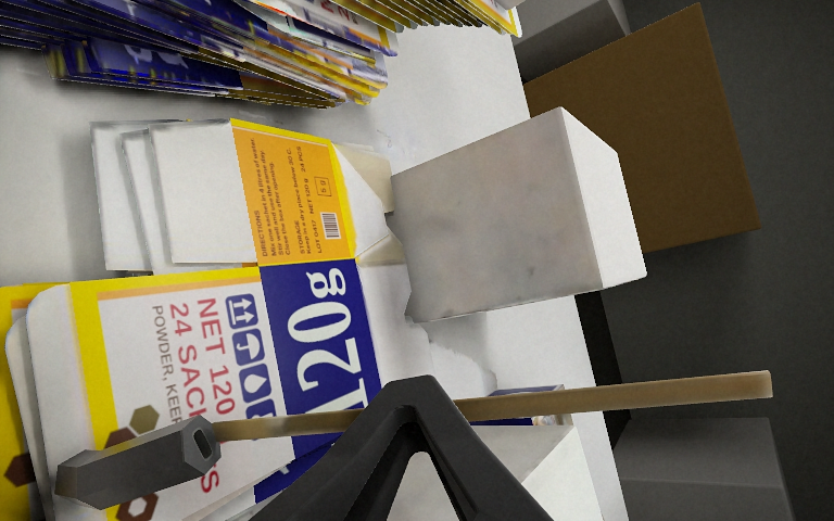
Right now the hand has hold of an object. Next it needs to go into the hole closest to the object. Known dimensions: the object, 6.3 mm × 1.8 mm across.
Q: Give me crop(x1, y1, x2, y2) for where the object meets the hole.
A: crop(160, 370, 290, 500)
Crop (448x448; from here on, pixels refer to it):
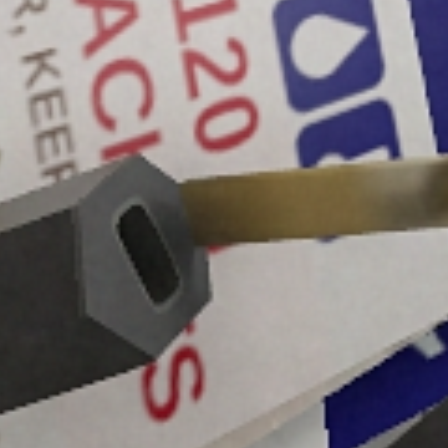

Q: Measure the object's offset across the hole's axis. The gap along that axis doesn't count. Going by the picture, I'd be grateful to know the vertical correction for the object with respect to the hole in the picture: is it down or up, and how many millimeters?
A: Down, 2 mm

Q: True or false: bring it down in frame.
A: True

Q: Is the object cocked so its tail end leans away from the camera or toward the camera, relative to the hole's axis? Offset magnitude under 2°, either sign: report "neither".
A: neither

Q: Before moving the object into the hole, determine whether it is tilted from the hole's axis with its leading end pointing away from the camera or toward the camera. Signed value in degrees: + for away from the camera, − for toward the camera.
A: 1.2

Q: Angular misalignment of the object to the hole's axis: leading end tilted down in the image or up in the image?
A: Up

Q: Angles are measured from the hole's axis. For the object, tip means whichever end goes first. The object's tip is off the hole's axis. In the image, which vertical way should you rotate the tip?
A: Down

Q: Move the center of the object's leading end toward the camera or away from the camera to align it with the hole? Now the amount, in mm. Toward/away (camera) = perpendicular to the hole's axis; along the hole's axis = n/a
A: Toward, 4 mm
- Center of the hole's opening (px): (148, 254)
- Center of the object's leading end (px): (193, 213)
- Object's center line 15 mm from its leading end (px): (338, 200)
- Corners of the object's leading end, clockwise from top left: (177, 186), (190, 175), (208, 239), (196, 251)
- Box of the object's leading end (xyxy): [177, 175, 208, 251]
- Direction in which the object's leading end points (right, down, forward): [-0.96, 0.16, 0.24]
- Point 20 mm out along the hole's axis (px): (342, 186)
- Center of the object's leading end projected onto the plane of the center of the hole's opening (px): (172, 220)
